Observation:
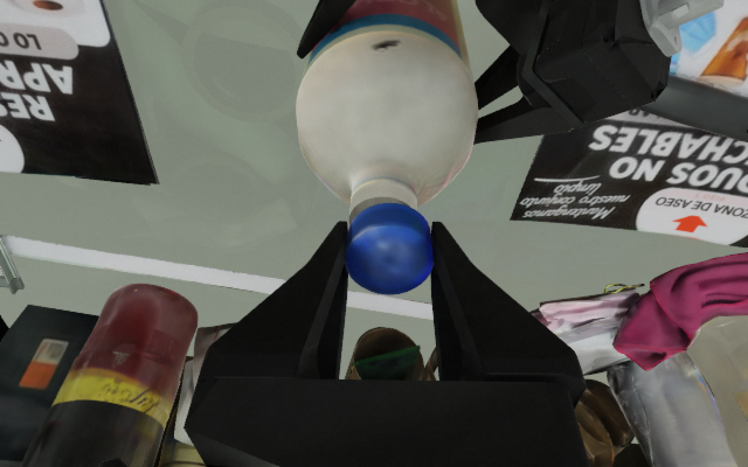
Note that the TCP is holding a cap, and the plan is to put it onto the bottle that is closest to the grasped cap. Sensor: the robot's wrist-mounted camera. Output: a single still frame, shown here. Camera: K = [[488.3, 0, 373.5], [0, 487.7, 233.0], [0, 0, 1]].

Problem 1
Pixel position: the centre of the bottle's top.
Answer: (383, 222)
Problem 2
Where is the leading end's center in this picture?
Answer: (389, 236)
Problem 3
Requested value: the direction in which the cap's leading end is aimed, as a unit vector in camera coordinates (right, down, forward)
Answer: [0.03, -0.62, 0.78]
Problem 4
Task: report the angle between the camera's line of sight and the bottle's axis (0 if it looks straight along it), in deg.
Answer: 45
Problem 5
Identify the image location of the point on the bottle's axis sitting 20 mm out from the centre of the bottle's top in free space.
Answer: (382, 266)
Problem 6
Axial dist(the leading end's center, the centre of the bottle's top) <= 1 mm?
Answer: No
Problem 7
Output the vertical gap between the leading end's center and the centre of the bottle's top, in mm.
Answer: 7.1
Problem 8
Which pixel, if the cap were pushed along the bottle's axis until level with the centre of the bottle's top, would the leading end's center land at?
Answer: (389, 222)
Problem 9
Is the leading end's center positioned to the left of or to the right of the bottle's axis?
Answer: Right
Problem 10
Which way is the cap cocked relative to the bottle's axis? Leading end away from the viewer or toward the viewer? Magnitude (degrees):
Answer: 8° away
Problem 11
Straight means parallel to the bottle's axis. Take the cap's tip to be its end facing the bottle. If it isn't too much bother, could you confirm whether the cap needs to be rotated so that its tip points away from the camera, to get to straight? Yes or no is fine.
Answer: No
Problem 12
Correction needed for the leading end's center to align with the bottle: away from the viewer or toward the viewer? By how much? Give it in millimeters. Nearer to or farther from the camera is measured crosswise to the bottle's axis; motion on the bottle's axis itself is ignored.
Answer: 0.2 mm away
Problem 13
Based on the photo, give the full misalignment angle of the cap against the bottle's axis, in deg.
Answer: 8
